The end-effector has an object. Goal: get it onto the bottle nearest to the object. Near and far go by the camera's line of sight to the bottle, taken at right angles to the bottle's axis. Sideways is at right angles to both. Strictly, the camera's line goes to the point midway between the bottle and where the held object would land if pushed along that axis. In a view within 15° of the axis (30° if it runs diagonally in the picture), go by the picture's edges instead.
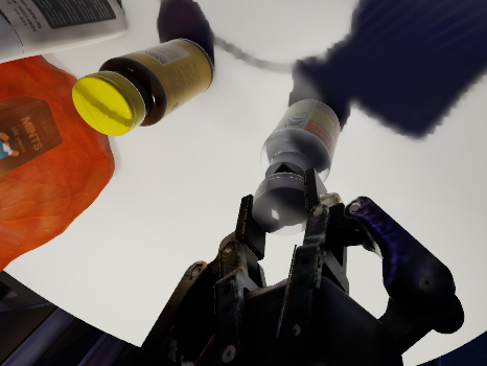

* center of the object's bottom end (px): (284, 195)
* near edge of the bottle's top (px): (294, 163)
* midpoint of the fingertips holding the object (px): (284, 192)
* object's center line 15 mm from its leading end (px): (284, 211)
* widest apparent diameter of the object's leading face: 56 px
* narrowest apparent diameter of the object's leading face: 44 px
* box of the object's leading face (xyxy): [256, 172, 312, 216]
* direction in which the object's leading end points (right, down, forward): [-0.08, -0.54, 0.83]
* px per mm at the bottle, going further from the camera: 1.1
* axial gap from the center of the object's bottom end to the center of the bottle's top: 19.5 mm
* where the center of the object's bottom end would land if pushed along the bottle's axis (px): (292, 178)
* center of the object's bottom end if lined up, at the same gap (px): (278, 197)
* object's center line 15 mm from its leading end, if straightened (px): (278, 210)
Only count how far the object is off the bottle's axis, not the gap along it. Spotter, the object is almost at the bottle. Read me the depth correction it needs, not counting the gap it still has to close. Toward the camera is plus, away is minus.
-3.9 mm
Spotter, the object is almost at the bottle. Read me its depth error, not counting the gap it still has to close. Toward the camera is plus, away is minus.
+3.9 mm
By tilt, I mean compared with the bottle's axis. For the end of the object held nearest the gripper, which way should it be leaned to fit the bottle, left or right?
left
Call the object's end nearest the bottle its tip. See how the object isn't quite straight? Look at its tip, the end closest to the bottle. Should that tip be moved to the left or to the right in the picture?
Right
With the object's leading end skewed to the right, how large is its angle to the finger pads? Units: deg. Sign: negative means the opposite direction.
0
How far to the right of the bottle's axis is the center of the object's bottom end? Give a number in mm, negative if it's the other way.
2.9
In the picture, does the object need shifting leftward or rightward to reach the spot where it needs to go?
It needs shifting leftward.
